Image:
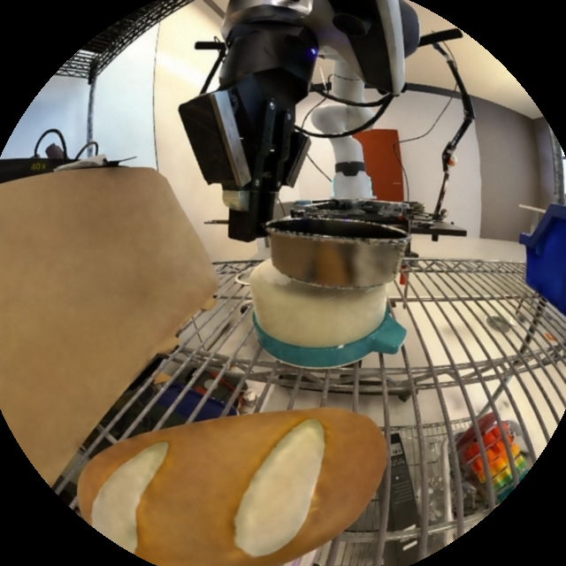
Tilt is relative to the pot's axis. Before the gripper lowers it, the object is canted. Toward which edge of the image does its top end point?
Right

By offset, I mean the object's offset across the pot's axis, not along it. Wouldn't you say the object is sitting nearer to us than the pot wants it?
Yes

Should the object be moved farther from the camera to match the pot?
Yes

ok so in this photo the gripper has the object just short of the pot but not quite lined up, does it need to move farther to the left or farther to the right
farther to the left

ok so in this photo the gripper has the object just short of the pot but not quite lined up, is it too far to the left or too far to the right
too far to the right
